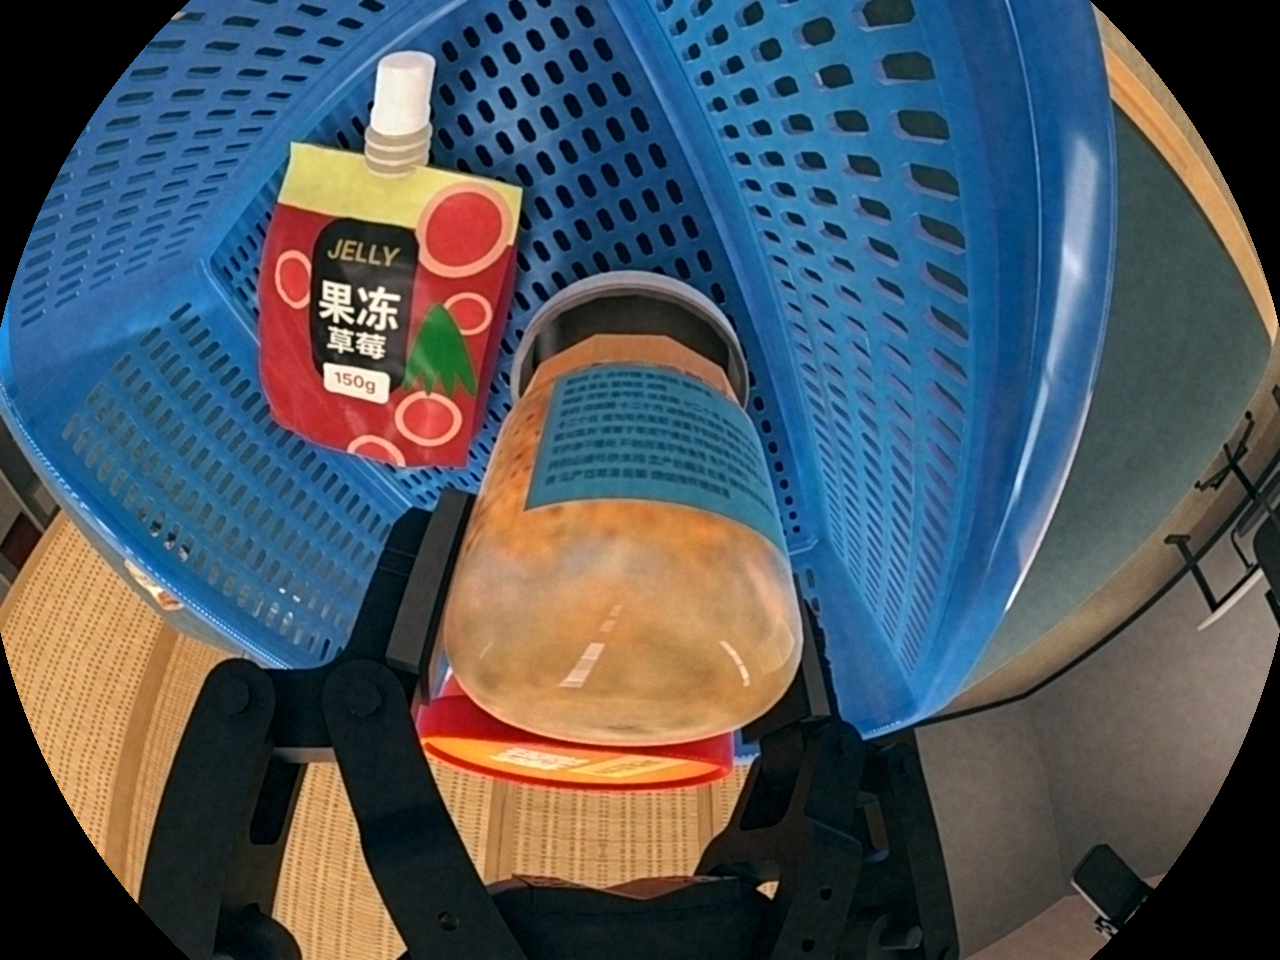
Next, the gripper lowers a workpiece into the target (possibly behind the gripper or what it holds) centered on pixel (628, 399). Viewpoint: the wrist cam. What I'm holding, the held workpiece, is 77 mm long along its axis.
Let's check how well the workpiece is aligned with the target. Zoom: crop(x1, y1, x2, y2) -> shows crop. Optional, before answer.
crop(380, 110, 1050, 780)
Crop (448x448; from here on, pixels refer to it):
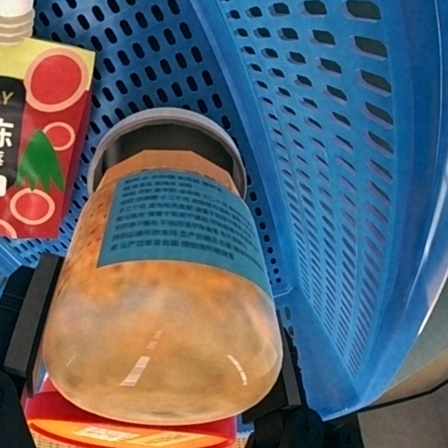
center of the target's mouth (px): [166, 193]
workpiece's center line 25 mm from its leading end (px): [165, 262]
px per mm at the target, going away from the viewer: 1.9
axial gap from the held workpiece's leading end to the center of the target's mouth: 10.9 mm
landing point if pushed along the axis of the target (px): [167, 200]
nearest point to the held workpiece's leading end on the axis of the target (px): [165, 208]
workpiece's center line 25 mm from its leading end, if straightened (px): [165, 261]

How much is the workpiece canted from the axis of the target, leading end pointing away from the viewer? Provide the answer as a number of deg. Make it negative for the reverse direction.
-1.4

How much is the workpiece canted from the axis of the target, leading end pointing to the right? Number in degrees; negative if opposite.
-0.3

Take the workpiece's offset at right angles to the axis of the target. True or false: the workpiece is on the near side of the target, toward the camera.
False

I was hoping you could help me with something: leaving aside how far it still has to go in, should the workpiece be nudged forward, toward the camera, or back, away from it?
forward

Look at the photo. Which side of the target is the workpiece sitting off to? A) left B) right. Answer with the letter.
B
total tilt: 1.4 degrees
